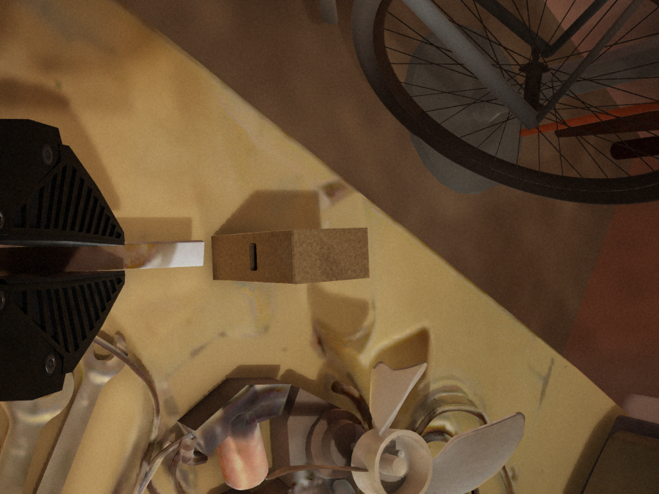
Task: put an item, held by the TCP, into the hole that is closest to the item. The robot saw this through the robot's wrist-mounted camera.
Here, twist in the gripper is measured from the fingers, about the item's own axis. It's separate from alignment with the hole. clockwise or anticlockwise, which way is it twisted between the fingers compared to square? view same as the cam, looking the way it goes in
clockwise
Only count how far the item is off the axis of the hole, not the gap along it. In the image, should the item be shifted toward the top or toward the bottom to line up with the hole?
Toward the bottom
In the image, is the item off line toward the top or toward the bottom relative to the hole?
Toward the top
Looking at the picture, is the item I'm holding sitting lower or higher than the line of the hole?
higher
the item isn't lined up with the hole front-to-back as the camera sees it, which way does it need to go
forward, toward the camera
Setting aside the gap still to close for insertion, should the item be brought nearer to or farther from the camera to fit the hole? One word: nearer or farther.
nearer
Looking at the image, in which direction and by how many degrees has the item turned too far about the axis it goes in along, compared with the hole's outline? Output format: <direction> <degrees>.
clockwise 11
